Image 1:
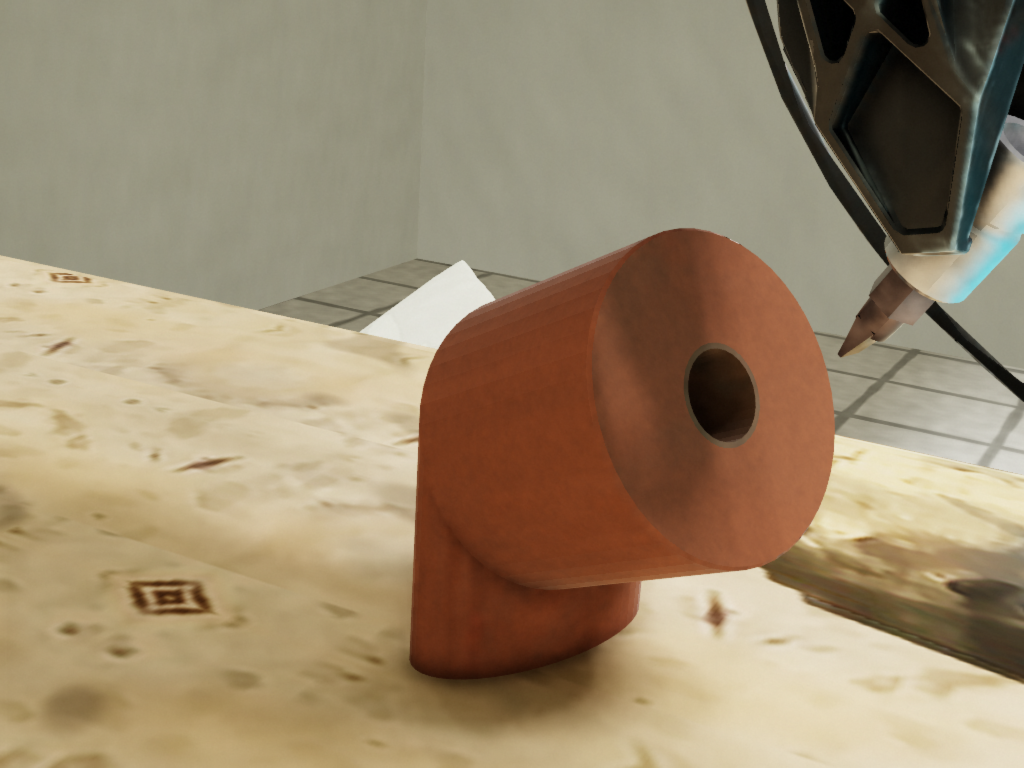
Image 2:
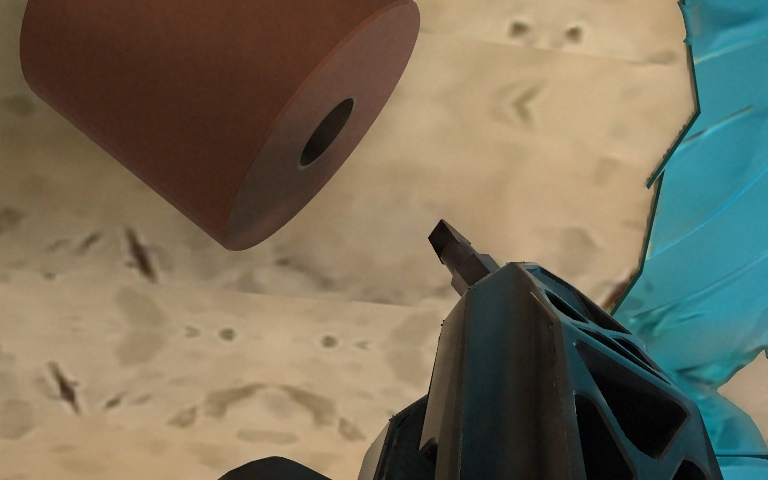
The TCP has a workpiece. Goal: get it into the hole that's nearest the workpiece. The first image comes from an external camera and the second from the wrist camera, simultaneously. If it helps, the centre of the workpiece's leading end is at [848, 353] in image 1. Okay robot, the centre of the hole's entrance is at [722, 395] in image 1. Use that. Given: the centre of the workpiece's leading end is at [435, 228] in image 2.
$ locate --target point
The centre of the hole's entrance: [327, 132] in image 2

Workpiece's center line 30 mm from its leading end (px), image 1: [1003, 180]
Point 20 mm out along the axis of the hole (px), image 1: [833, 366]
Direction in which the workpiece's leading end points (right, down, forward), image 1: [-0.41, 0.63, 0.66]
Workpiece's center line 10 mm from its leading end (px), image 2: [471, 271]
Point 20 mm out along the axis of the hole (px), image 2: [424, 207]
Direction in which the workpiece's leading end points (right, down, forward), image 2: [-0.52, -0.66, 0.54]
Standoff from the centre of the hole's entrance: 23.6 mm
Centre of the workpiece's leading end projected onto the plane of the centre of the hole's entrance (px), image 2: [320, 139]
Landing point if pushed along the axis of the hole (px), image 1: [715, 388]
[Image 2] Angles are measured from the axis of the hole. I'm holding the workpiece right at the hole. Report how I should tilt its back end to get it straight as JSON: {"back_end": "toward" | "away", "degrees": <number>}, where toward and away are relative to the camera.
{"back_end": "away", "degrees": 27}
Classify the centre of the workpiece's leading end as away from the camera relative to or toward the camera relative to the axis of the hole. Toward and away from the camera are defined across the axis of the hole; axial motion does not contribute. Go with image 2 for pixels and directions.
Toward
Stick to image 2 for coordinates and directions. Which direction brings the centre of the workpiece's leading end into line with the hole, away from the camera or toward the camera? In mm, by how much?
Away, 0.7 mm
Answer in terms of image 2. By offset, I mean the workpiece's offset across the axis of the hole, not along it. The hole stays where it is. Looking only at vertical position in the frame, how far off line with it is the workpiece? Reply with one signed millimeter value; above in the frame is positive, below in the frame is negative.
-1.5 mm
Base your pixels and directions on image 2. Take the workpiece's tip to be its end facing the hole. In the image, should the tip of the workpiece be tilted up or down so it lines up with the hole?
down
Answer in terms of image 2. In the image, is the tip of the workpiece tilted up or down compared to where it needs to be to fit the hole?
up
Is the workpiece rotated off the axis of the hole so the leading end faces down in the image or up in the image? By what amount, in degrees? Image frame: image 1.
Down, 29°
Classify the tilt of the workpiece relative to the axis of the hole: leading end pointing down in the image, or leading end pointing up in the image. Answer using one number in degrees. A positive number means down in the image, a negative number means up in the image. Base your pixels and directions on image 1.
29
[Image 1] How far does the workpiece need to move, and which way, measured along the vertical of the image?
1.2 mm toward the bottom
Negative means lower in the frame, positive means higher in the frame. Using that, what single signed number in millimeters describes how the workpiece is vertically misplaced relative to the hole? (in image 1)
+1.2 mm
